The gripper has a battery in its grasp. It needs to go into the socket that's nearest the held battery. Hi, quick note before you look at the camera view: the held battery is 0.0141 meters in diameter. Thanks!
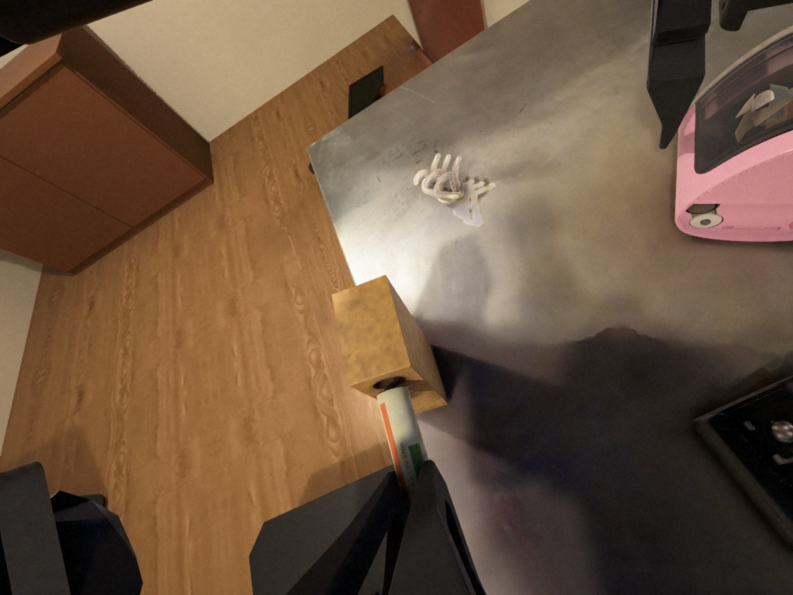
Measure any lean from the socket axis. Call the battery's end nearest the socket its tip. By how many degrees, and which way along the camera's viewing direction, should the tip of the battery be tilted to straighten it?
3° away from the camera

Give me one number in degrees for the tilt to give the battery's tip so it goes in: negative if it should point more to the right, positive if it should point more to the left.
-2°

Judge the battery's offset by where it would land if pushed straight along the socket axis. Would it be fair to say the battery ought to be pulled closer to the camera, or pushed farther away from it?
pulled
